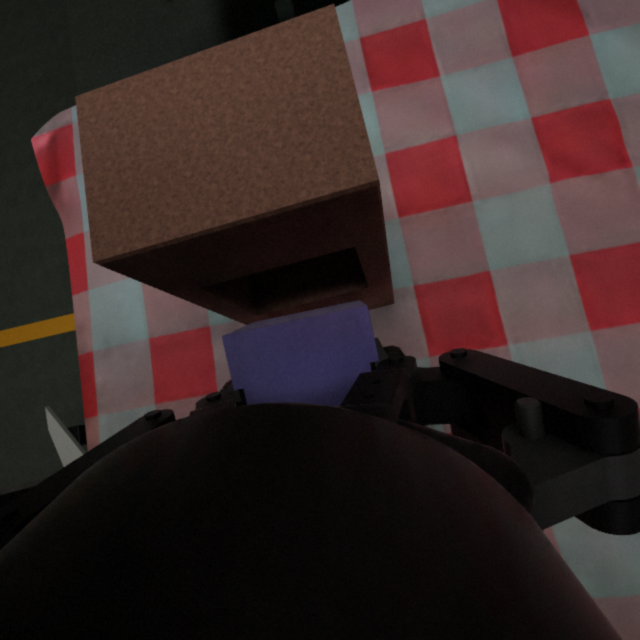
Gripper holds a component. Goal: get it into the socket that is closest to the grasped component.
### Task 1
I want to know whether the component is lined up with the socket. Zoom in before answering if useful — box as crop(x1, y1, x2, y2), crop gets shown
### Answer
crop(130, 160, 440, 470)
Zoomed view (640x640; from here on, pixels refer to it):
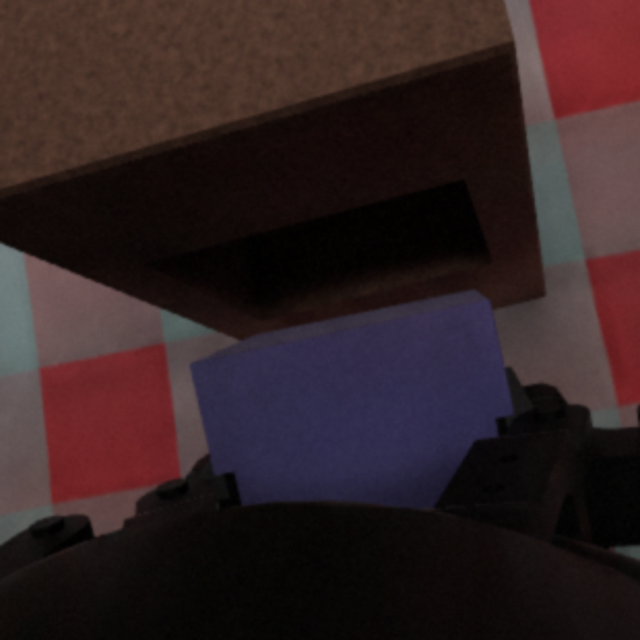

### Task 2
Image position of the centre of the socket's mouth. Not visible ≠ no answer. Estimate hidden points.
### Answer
[343, 263]

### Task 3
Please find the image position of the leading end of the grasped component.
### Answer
[352, 318]

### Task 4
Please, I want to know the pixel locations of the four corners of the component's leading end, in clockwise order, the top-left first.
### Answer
[187, 360], [254, 334], [475, 287], [489, 296]

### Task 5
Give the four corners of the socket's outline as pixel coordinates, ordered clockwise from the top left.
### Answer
[144, 263], [464, 178], [494, 262], [260, 321]

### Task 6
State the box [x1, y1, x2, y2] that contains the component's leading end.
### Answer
[187, 287, 489, 360]

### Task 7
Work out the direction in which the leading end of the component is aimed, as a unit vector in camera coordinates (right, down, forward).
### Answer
[-0.21, -0.98, -0.06]

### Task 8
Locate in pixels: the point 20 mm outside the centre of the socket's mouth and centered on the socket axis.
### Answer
[364, 365]

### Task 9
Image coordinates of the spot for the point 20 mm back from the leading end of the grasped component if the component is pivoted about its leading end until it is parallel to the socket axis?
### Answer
[373, 420]

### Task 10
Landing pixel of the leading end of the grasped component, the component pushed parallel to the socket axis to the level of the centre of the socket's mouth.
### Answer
[342, 269]

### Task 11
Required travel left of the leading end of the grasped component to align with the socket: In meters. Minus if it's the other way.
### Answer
-0.0004

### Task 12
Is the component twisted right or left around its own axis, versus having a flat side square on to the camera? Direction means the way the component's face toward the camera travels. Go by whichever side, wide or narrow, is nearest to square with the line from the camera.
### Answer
Left

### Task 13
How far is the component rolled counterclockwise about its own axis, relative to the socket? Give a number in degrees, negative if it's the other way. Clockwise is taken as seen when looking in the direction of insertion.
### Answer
-5

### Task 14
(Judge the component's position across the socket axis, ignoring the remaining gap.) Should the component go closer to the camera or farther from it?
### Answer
Closer

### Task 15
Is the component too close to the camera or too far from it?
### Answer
Too far

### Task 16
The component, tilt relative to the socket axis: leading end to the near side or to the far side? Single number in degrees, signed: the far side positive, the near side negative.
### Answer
-15

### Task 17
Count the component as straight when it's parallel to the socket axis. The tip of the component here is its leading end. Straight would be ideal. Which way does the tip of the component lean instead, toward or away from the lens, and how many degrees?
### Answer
Toward the lens, 15°

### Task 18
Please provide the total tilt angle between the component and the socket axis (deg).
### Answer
15
